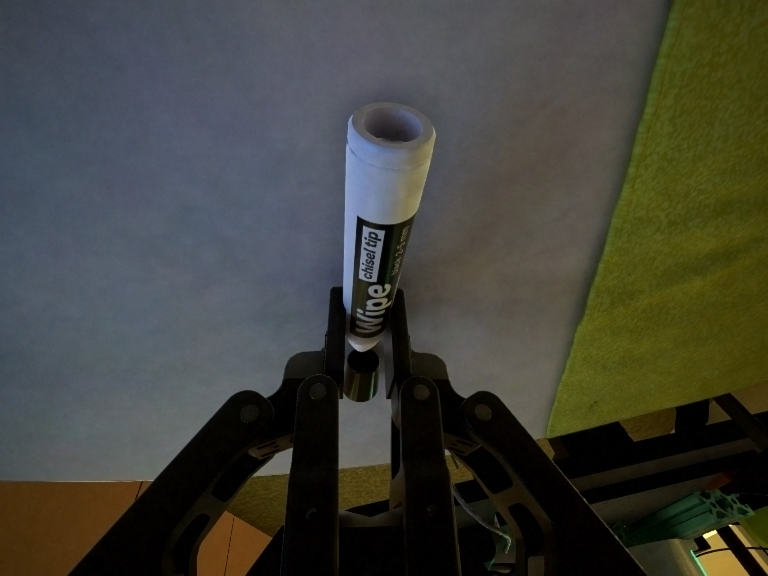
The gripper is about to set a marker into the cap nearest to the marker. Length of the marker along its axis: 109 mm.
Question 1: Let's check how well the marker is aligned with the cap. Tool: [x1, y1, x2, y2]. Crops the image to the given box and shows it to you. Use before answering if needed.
[270, 240, 430, 400]
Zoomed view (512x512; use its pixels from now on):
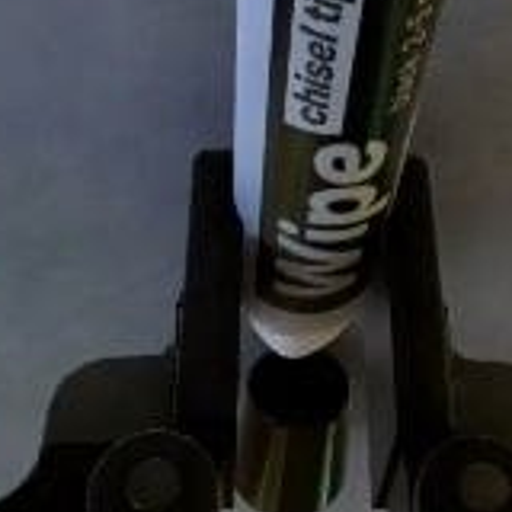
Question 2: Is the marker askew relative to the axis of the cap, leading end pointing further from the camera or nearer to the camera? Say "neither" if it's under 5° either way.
further
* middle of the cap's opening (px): (299, 384)
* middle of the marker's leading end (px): (294, 332)
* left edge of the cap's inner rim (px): (252, 378)
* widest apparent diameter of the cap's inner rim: 94 px
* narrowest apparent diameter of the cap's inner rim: 75 px
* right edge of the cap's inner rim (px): (346, 390)
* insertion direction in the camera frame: [-0.13, 0.77, 0.63]
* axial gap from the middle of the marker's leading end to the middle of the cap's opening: 12.4 mm
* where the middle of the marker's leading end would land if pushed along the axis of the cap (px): (287, 384)
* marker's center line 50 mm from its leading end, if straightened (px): (329, 53)
